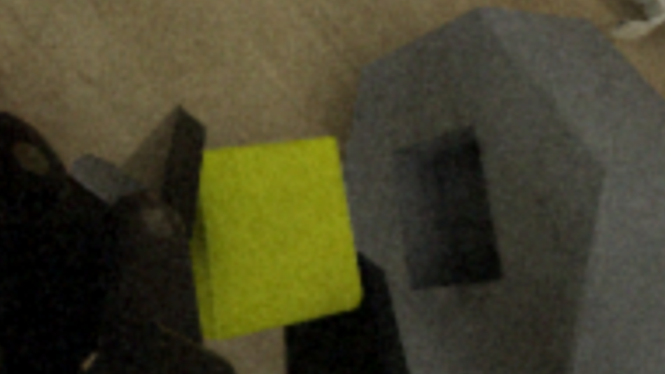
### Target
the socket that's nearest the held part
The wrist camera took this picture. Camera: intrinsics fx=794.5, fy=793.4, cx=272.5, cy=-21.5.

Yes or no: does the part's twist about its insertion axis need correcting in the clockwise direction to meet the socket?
No

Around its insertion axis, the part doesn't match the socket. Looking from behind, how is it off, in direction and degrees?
Clockwise by 4.0°

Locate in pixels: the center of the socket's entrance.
x=440, y=209

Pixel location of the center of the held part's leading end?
x=310, y=223

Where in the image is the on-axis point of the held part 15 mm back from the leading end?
x=242, y=235

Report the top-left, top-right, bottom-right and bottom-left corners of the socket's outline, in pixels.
x=390, y=152, x=474, y=123, x=503, y=279, x=409, y=290

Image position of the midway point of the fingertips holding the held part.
x=246, y=222

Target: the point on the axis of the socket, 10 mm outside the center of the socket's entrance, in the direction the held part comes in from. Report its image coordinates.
x=403, y=210

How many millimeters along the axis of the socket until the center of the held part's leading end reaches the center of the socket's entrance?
33.2 mm

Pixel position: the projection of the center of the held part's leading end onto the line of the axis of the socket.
x=309, y=213

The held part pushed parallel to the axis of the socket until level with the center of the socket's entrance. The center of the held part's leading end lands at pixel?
x=442, y=219

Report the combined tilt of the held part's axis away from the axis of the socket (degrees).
6.1°
